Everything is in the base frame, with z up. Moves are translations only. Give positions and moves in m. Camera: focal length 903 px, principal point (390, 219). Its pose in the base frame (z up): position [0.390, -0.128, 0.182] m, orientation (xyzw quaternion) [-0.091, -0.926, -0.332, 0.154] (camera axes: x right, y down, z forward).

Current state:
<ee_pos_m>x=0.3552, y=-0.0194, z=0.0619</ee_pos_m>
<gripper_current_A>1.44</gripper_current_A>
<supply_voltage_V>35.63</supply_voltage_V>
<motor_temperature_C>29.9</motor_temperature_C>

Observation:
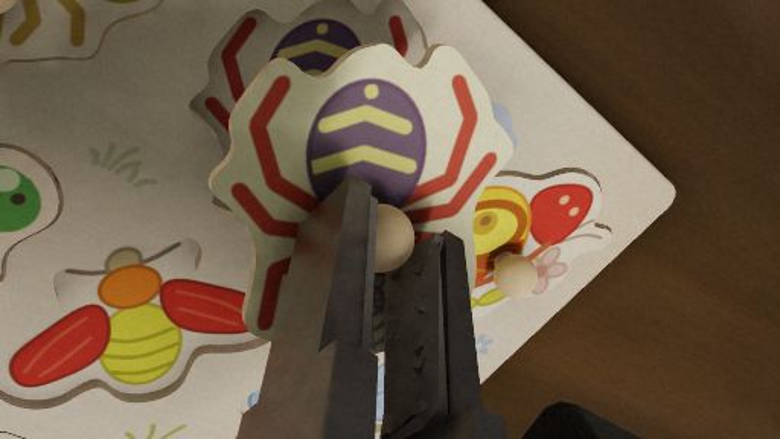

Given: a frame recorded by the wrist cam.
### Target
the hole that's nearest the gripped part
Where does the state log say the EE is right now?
x=0.3552, y=-0.0194, z=0.0619
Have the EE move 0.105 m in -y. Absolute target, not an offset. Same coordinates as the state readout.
x=0.3552, y=-0.1244, z=0.0619
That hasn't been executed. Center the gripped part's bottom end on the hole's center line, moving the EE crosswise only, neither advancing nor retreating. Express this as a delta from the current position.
x=-0.0029, y=0.0087, z=0.0000
